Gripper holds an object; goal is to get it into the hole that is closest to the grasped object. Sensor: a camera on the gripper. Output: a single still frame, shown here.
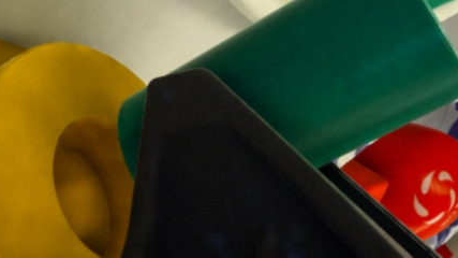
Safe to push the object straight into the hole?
No. Swing the object's rear end 4° toward the bottom of the picture and 10° nearer to the camera, pivoting on its leading end. Move the object 1.6 mm further from the camera. Then guide it straight in.
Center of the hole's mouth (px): [110, 185]
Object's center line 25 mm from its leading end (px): [266, 104]
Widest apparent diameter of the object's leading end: 147 px
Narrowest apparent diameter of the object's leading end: 65 px
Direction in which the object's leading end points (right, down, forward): [-0.81, 0.49, 0.32]
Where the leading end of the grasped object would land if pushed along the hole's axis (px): [105, 186]
